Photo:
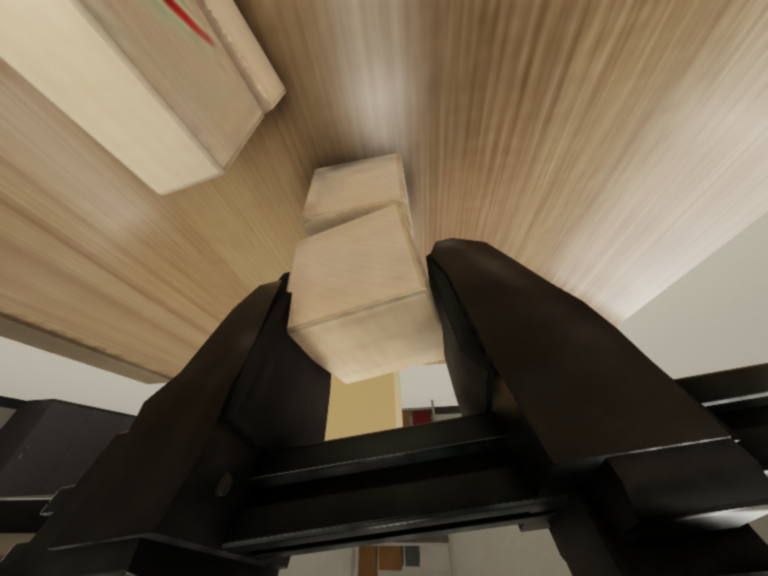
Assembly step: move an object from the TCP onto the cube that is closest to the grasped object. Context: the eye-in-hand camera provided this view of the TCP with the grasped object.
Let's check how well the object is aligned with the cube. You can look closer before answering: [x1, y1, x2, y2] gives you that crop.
[190, 120, 470, 400]
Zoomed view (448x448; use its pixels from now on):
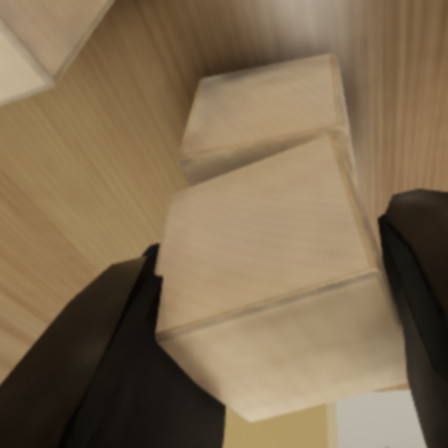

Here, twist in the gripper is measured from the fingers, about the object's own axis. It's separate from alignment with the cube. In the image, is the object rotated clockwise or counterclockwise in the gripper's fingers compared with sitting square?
counterclockwise

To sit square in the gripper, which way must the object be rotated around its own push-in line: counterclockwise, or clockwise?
It must be rotated clockwise, by 9 degrees.

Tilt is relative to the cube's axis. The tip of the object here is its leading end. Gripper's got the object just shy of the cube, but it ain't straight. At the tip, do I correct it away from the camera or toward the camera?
Toward

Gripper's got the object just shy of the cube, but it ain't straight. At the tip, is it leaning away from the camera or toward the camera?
Away

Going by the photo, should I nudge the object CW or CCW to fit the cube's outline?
Nudge it 8° CW.

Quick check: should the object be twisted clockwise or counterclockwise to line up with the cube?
clockwise

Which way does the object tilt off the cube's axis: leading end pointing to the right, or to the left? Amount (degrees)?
left, 4°

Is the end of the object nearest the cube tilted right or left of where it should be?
left
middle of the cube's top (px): (280, 206)
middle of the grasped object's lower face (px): (284, 225)
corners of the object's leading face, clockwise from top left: (167, 194), (336, 126), (379, 251), (248, 294)
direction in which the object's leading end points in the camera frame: [-0.10, -0.72, 0.68]
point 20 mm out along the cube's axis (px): (277, 288)
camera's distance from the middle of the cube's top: 7.9 cm
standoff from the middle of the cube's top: 0.0054 m
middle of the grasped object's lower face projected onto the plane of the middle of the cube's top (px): (285, 206)
